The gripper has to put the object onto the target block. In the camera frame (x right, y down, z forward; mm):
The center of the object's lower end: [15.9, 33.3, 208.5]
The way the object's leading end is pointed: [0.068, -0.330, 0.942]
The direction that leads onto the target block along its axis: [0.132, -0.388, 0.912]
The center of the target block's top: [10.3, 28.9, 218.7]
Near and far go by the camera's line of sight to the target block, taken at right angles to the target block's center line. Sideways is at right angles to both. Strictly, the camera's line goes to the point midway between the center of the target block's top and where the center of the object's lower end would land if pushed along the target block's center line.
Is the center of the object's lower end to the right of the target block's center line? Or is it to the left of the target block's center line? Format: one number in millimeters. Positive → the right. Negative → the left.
+7

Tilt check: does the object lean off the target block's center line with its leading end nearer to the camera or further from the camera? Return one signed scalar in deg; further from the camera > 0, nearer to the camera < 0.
+4

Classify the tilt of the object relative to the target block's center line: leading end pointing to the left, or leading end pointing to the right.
left

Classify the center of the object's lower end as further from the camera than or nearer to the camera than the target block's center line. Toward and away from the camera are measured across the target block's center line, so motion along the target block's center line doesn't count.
nearer
